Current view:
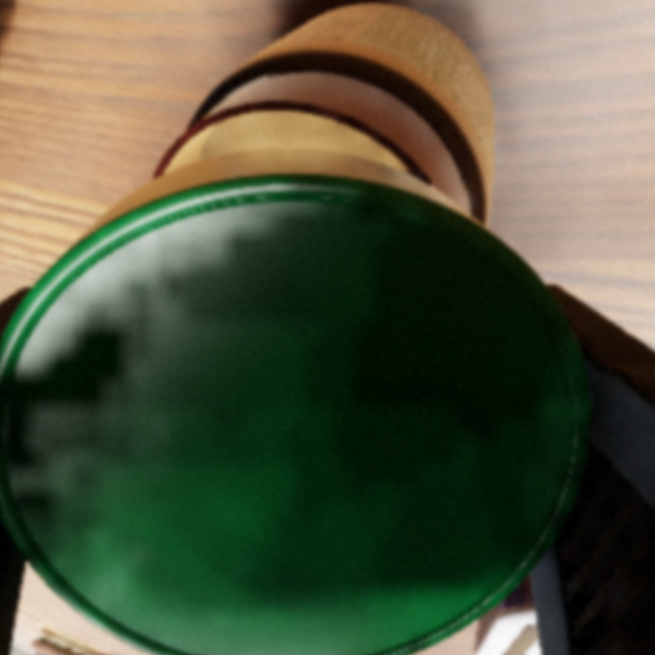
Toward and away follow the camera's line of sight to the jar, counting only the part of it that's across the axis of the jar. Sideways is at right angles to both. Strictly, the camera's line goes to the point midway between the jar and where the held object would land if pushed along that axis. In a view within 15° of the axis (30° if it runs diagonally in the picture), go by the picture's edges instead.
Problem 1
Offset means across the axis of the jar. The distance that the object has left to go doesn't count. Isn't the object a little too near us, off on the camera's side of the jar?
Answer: Yes

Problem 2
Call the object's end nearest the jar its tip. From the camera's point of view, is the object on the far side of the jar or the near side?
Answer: The near side

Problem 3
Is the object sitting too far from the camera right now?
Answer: No

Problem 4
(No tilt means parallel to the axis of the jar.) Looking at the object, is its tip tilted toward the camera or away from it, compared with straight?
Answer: away

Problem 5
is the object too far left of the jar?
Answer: no

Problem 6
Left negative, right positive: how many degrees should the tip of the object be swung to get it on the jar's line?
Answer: 11°
